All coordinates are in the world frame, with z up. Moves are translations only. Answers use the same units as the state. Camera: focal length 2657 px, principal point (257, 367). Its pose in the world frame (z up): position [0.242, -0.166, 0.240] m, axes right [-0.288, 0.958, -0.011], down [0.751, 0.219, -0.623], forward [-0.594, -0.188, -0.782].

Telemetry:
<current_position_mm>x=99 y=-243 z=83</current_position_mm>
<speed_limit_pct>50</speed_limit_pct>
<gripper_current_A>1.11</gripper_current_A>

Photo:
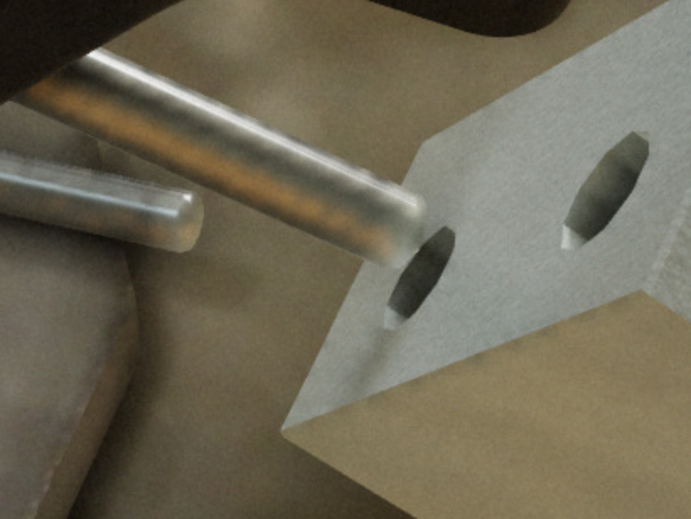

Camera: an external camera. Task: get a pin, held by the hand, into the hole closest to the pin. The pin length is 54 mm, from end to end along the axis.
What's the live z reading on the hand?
83 mm
